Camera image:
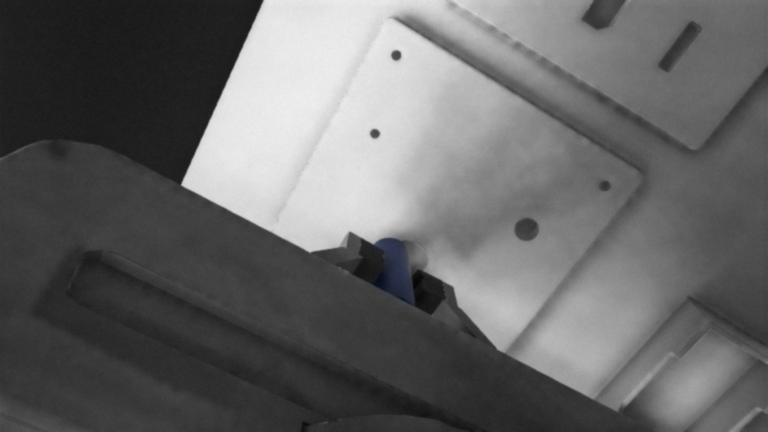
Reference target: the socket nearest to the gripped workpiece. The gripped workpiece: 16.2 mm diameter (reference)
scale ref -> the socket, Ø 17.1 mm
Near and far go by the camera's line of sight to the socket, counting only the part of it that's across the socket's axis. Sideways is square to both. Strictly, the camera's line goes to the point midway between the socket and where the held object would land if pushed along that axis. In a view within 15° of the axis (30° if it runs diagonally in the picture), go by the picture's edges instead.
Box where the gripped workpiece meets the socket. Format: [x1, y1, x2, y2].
[310, 200, 430, 320]
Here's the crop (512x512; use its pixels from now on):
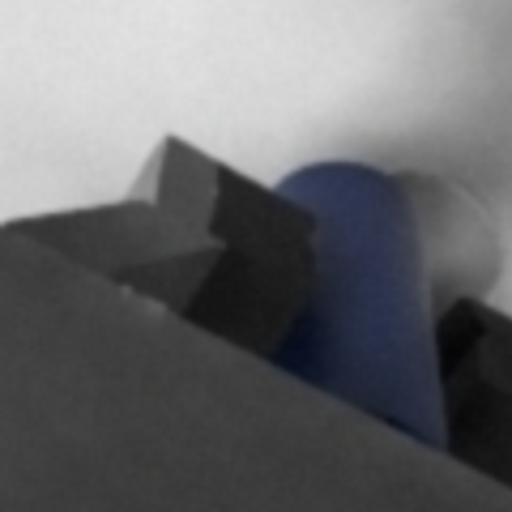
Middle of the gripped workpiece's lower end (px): [336, 237]
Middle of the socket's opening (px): [412, 259]
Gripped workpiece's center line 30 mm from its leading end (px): [341, 387]
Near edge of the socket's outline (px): [453, 184]
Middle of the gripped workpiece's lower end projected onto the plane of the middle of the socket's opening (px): [341, 230]
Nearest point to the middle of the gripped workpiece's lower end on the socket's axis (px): [409, 266]

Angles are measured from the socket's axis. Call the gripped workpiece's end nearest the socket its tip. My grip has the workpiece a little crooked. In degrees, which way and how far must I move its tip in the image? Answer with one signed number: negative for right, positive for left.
-13°

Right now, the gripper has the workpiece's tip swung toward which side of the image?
Left

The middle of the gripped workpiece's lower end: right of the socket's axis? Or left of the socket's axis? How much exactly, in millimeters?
Left, 7.4 mm
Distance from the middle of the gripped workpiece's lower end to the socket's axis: 7.4 mm
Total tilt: 13 degrees
